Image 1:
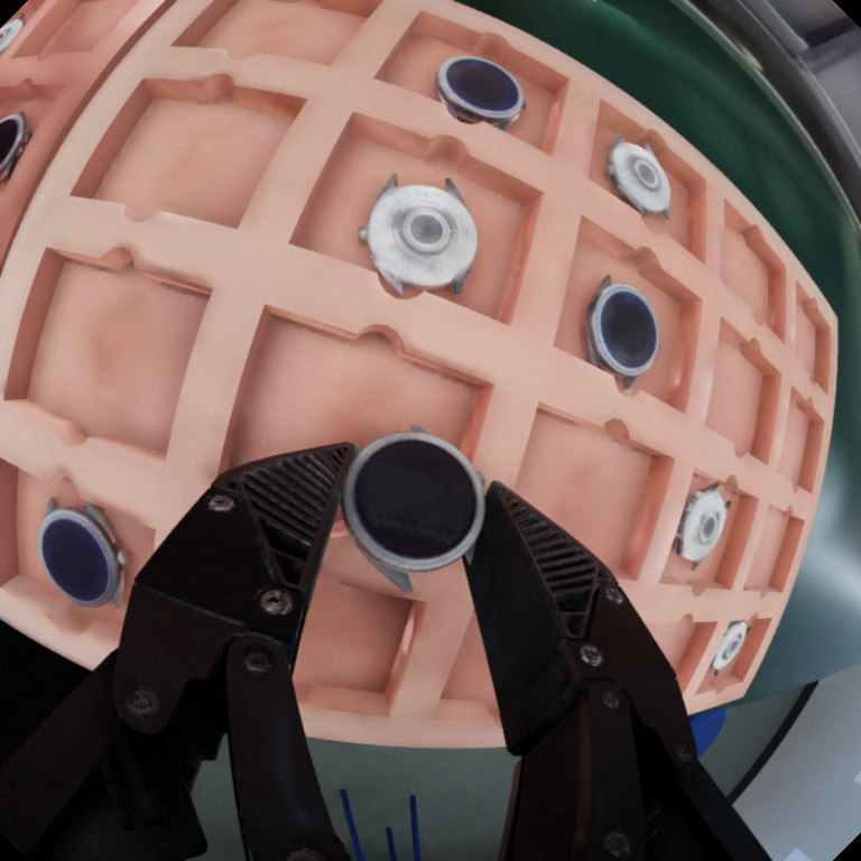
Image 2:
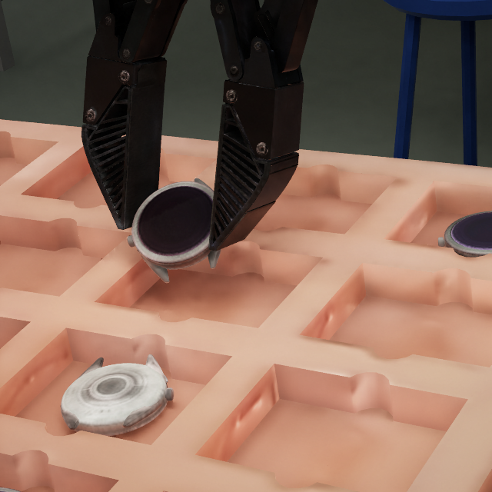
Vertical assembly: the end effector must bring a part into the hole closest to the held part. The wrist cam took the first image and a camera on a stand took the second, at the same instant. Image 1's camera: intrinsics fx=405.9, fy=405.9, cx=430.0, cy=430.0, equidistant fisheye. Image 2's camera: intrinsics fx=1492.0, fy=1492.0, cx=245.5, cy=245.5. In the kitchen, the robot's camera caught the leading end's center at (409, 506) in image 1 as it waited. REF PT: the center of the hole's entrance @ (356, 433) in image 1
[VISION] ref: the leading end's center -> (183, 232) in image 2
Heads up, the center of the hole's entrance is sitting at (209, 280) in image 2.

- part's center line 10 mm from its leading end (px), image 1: (417, 496)
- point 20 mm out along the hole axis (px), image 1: (362, 440)
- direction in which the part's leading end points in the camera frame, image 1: [-0.27, 0.43, 0.86]
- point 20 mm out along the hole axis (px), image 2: (202, 239)
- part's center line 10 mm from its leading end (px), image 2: (176, 220)
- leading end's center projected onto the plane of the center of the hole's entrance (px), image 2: (188, 258)
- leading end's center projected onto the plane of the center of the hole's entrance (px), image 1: (401, 495)
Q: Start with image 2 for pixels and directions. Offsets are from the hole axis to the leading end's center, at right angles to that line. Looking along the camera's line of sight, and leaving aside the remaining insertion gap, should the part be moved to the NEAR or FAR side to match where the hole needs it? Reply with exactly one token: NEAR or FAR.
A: NEAR
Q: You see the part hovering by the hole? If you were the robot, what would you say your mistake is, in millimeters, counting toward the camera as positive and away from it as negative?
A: -24.5 mm
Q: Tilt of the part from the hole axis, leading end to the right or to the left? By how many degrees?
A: right, 12°
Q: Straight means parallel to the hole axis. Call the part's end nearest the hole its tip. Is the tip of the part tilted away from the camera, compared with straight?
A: Yes
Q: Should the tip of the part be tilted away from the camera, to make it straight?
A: No
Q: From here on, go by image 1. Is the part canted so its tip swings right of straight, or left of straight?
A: Left
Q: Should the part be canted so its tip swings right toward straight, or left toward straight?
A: Right
